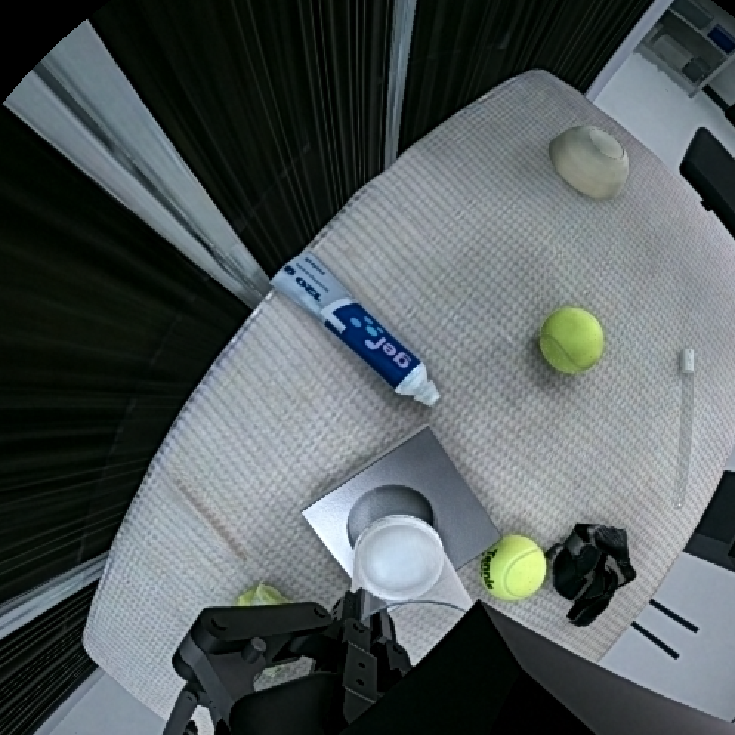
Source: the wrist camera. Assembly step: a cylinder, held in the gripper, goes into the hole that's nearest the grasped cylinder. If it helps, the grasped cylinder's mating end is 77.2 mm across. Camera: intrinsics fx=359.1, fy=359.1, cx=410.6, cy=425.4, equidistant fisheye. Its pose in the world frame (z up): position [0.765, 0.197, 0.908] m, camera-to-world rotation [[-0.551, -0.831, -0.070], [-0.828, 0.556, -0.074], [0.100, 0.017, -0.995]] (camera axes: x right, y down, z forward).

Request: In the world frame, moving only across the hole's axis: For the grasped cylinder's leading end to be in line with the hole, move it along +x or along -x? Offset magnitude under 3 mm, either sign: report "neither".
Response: +x
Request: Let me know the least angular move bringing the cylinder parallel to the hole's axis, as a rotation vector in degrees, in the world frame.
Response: [0, 1, 0]
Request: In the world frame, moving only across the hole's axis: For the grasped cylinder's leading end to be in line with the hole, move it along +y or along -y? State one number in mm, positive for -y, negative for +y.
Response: 9
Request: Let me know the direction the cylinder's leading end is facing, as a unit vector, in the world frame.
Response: [0.02, -0.01, -1.00]
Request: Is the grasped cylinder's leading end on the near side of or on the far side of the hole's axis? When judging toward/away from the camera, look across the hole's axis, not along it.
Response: far side
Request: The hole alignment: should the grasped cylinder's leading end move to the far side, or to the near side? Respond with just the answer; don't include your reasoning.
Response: near side
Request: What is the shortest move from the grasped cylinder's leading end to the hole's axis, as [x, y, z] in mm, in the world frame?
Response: [21.3, -9.0, 0.0]
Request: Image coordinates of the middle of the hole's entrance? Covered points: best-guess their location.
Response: (392, 529)
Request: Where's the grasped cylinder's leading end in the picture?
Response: (398, 556)
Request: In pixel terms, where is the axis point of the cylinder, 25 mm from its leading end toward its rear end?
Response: (400, 568)
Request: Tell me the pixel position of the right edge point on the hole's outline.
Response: (437, 521)
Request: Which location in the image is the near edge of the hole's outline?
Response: (385, 484)
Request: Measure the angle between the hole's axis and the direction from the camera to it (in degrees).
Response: 18
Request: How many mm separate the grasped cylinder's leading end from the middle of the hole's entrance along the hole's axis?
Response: Can't tell exactly from this far: about 0 to 24 mm. A closer look would help.
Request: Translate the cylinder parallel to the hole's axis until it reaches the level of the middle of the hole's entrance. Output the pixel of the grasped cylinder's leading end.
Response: (397, 553)
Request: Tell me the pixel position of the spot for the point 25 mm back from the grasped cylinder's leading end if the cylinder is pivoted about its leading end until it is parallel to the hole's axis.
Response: (400, 568)
